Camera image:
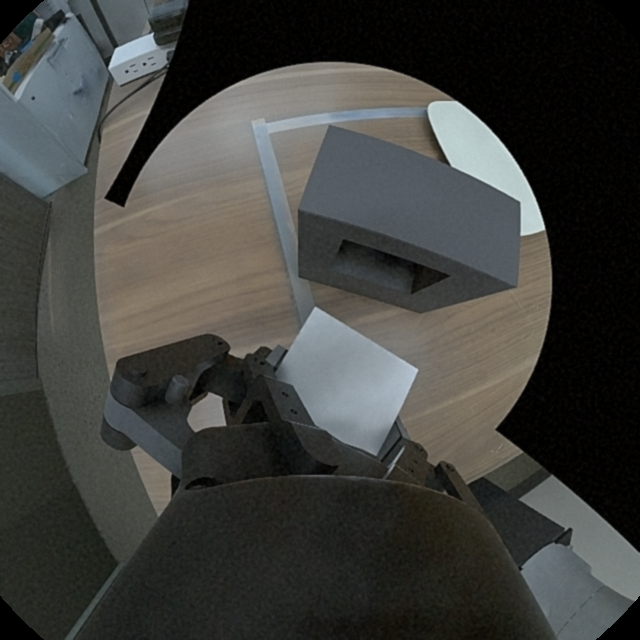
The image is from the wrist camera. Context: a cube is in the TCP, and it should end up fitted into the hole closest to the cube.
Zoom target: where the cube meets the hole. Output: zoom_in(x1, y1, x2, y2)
zoom_in(220, 120, 550, 450)
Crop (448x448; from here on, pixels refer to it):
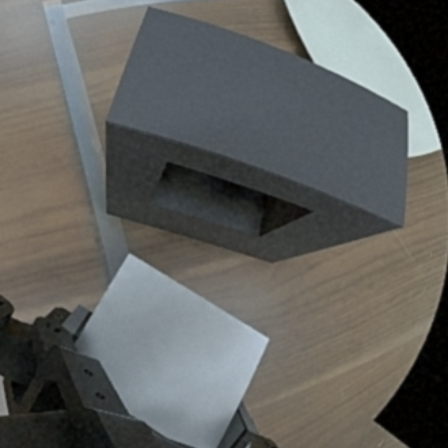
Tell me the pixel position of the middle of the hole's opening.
[222, 205]
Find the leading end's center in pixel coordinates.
[178, 310]
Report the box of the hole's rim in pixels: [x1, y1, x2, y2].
[149, 161, 314, 237]
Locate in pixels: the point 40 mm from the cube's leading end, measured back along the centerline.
[136, 387]
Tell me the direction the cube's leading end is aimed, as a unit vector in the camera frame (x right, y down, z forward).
[0.48, -0.82, 0.30]
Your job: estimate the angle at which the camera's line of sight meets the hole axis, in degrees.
71.8 deg
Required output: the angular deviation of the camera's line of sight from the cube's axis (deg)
74.2 deg
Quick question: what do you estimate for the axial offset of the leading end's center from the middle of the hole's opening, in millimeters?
54 mm
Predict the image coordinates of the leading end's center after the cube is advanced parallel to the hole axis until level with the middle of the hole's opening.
[206, 200]
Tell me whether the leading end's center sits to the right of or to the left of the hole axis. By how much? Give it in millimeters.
Left, 8 mm
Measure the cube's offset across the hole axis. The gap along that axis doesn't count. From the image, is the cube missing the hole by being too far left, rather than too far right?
Yes
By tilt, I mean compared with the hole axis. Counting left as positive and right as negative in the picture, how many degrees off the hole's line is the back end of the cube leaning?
12.2°
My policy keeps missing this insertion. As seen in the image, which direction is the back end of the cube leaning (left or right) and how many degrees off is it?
Left, 12.2 degrees
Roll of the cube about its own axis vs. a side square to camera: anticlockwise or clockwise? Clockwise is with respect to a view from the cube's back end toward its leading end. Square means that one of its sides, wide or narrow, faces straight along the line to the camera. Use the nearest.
Clockwise
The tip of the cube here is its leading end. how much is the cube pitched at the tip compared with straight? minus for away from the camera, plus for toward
-14.4°
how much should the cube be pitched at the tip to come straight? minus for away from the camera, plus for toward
+14.4°
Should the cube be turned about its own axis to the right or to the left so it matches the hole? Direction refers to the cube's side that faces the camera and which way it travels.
Left
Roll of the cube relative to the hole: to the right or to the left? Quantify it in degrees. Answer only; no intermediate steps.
Right, 2.6 deg
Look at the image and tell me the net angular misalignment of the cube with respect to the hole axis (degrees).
18.8 deg
